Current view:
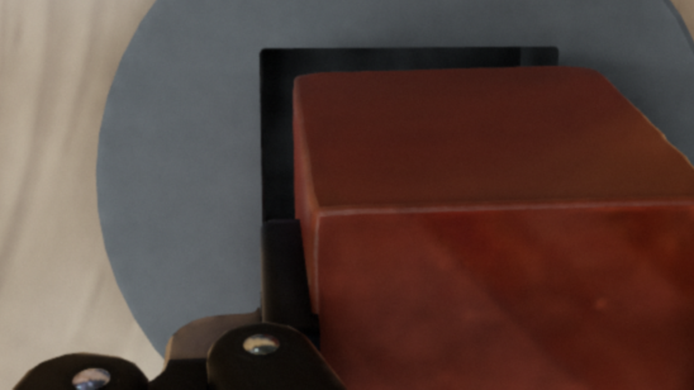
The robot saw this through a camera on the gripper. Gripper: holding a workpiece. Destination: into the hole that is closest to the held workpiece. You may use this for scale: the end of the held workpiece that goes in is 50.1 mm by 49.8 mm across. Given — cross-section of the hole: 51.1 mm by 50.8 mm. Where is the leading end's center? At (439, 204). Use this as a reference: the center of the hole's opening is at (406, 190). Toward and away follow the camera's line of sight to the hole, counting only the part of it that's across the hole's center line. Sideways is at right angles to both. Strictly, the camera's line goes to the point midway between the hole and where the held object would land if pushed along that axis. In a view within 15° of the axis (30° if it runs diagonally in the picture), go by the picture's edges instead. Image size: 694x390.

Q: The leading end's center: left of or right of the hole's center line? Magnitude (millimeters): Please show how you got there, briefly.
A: Leading end at (439, 204), hole at (406, 190)
Gap along the axis ≈ 4.3 mm
Pushed straight in, it lands at (435, 196)
Its miss has a component of 24.4 px right
Scale that way ≈ 5.74 px/mm
Offset = 24.4 / 5.74 = 4.3 mm
Final answer: Right, 4.3 mm
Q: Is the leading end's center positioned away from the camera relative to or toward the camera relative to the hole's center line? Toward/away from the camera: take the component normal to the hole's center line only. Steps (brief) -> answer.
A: Leading end at (439, 204), hole at (406, 190)
Gap along the axis ≈ 4.3 mm
Pushed straight in, it lands at (435, 196)
Its miss has a component of 16.0 px away from the camera
Scale that way ≈ 5.41 px/mm
Offset = 16.0 / 5.41 = 3.0 mm
Final answer: Away
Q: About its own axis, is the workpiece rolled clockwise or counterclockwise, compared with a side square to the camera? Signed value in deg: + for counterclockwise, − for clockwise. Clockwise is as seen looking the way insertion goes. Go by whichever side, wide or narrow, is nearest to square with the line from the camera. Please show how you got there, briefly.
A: Across its leading end, its midline runs from (294, 208) to (583, 200)
Square to the camera, that would run from (304, 252) to (578, 154)
So it's rolled about 20° clockwise
Final answer: -20
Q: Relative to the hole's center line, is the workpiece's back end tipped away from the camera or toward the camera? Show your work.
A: If it were straight, the workpiece would be seen about 21° from end-on
It's seen about 28° from end-on
Its back end leans 28 - 21 = 7° away from the camera, so its leading end points toward the camera
Final answer: Away
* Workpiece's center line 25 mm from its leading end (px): (466, 278)
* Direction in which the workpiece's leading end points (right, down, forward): [-0.01, -0.36, 0.93]
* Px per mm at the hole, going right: 5.7
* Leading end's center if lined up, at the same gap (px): (409, 198)
